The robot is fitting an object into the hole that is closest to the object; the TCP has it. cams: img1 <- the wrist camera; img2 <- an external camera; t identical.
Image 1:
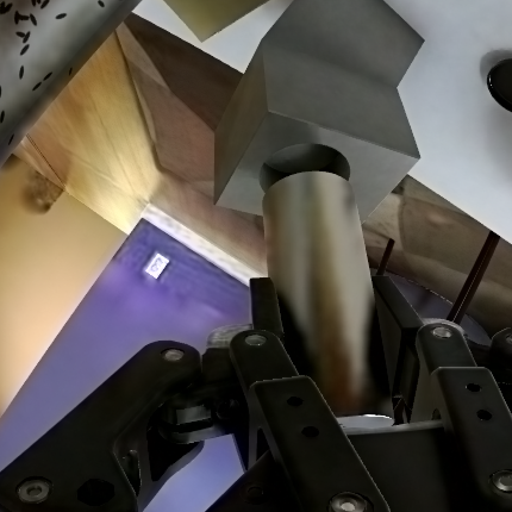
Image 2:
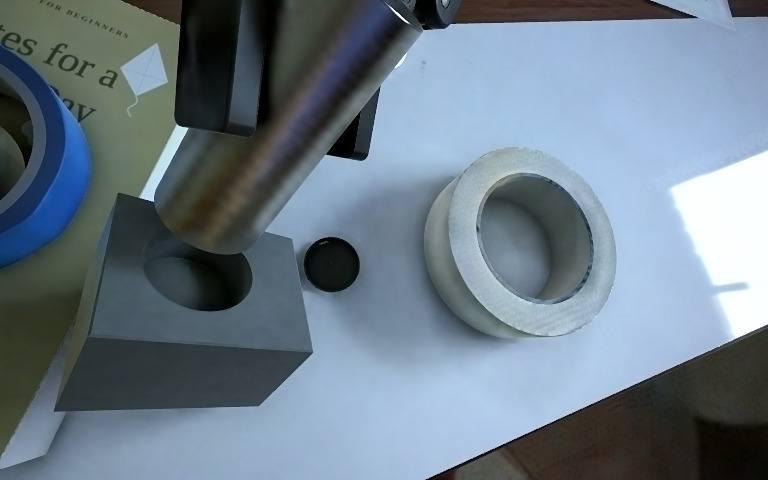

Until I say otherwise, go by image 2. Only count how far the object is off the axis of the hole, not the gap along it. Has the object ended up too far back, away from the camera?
Yes
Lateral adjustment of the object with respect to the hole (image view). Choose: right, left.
Right
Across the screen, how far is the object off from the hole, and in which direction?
5.6 mm to the left
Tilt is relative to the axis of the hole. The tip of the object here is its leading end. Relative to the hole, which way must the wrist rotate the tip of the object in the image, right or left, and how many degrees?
Right, 3 degrees
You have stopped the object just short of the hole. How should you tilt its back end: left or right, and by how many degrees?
Left, 3°
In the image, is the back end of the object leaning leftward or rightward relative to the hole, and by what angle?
Rightward, 3°
